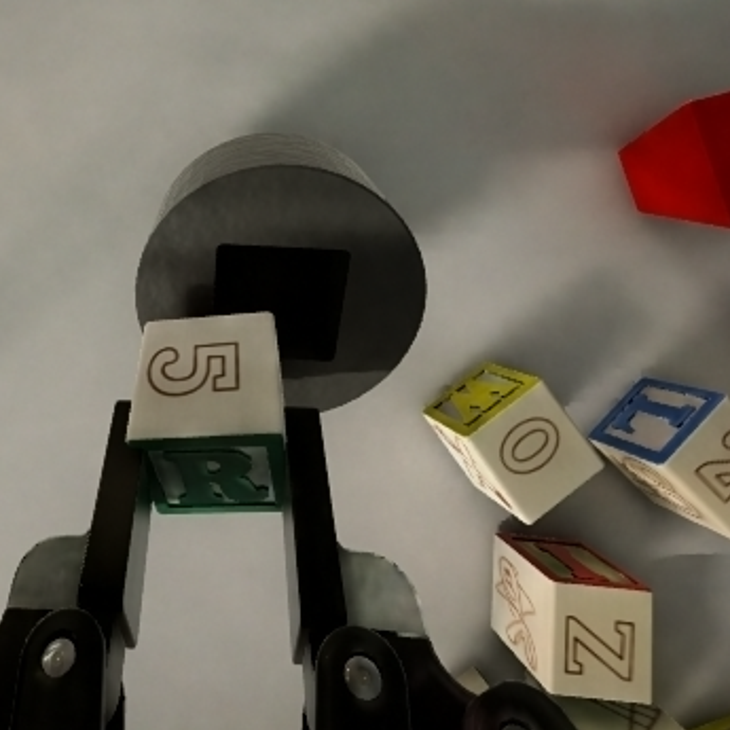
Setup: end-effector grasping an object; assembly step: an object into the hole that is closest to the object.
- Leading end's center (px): (216, 357)
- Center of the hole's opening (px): (277, 304)
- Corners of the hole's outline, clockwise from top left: (215, 243), (351, 250), (334, 362), (210, 354)
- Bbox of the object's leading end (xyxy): [142, 309, 284, 398]
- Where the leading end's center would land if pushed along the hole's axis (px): (217, 341)
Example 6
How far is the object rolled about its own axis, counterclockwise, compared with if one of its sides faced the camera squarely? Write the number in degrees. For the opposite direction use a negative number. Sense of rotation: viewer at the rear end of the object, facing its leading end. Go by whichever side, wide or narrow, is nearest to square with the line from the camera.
10
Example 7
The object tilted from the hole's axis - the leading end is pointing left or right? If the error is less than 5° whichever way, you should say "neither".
neither
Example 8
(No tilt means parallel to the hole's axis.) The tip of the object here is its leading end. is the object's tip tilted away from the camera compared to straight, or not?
no
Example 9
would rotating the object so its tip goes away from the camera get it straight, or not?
yes
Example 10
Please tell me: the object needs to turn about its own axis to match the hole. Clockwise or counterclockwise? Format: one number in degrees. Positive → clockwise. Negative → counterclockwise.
11
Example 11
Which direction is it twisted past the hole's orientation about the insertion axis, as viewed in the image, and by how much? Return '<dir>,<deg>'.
counterclockwise,11
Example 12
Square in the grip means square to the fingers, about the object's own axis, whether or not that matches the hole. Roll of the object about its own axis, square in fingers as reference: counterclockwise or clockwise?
Counterclockwise
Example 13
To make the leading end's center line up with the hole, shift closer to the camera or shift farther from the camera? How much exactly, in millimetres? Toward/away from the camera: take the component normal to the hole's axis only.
Closer, 10.2 mm
